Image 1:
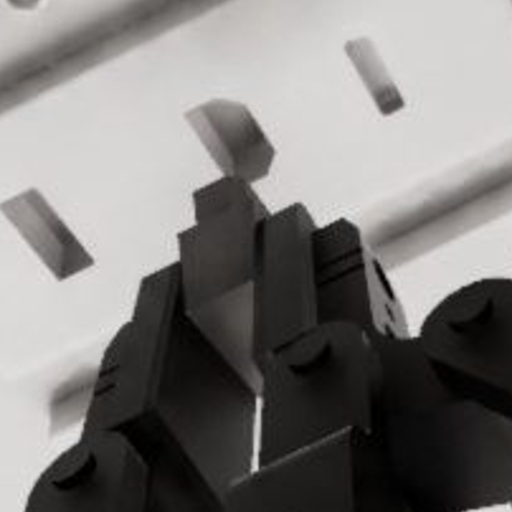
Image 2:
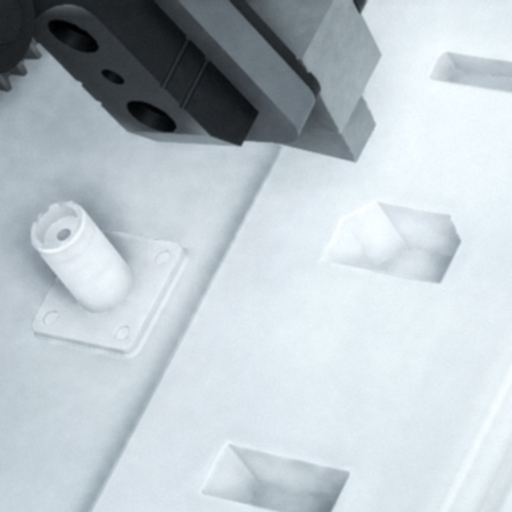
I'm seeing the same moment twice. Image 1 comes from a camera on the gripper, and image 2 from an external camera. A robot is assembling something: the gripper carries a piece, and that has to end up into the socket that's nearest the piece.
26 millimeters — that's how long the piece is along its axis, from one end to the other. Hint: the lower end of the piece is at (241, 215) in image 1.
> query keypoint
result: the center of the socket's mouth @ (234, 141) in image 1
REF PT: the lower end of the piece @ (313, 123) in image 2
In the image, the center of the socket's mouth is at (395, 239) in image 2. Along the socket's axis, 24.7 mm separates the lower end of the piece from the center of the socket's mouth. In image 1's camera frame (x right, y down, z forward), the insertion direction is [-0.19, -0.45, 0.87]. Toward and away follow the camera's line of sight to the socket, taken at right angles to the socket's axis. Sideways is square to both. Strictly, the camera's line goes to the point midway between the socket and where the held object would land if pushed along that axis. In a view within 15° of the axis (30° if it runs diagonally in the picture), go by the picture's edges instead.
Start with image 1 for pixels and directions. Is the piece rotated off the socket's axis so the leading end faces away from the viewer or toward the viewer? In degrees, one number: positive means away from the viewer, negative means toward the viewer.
-6
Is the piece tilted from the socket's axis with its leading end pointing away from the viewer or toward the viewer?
toward
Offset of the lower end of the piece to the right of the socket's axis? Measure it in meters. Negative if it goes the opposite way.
0.0002
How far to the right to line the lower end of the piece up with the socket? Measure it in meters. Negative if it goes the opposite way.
-0.0002
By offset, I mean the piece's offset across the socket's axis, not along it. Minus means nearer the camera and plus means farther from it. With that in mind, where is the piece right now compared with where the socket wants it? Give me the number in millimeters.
-1.7 mm
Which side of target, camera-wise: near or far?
Near.
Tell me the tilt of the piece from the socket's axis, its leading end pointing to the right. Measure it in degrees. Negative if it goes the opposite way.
-3
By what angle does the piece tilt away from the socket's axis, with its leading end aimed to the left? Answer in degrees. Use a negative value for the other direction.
3
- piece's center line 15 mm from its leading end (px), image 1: (252, 283)
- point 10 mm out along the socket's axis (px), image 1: (236, 172)
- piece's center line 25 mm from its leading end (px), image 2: (250, 6)
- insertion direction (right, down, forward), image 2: [0.39, 0.54, 0.75]
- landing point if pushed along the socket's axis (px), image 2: (388, 232)
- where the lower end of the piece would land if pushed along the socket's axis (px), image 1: (234, 132)
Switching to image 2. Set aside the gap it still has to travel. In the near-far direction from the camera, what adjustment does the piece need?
Move it nearer the camera.
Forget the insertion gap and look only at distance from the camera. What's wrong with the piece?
Too far from the camera.
